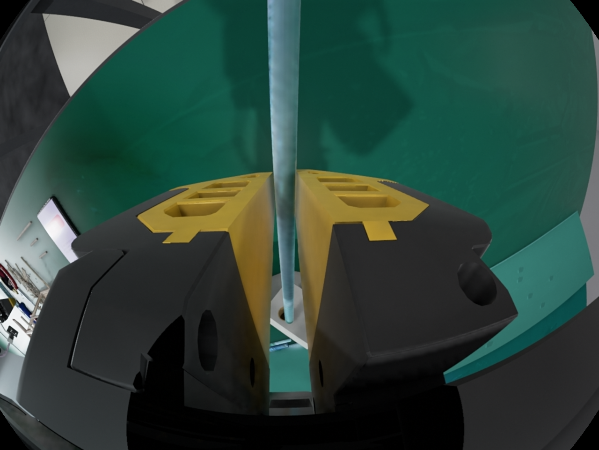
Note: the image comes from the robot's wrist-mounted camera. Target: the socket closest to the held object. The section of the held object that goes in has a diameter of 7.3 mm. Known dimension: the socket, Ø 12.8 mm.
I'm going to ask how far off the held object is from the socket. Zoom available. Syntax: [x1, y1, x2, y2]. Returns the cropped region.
[220, 270, 320, 370]
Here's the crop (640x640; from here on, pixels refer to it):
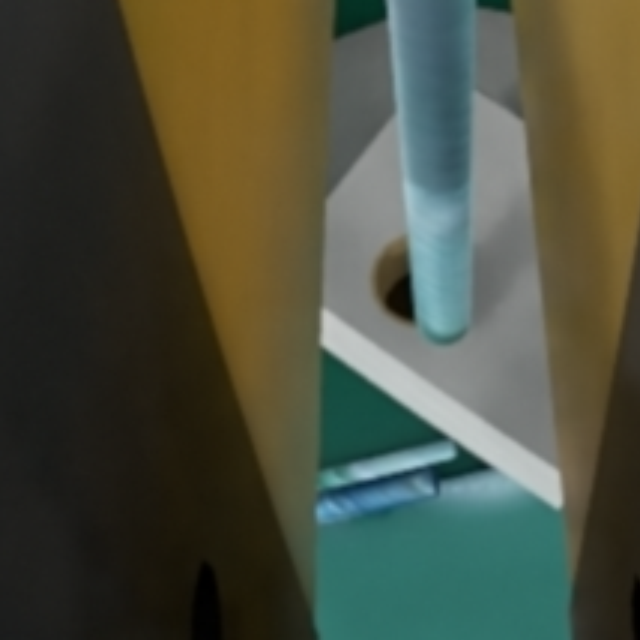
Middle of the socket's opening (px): [420, 279]
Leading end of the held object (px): [443, 321]
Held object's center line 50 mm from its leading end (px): [438, 193]
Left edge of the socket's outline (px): [374, 278]
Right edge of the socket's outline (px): [466, 280]
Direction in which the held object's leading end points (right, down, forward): [-0.03, 0.63, 0.78]
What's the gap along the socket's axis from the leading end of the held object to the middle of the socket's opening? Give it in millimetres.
Can't tell exactly when looking along the axis: about 0 to 12 mm. A look from the side would help.
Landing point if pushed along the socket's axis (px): [444, 326]
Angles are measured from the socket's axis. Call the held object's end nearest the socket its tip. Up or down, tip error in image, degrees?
Down 4.4°
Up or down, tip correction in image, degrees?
Up 4.4°
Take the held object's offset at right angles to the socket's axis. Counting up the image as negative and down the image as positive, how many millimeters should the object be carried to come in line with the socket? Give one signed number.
-6.9 mm
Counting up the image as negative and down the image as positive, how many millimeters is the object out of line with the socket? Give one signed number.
+6.9 mm
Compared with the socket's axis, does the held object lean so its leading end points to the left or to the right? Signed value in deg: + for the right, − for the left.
-0.3
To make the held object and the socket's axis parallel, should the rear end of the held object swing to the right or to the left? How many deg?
Left, 0.3°
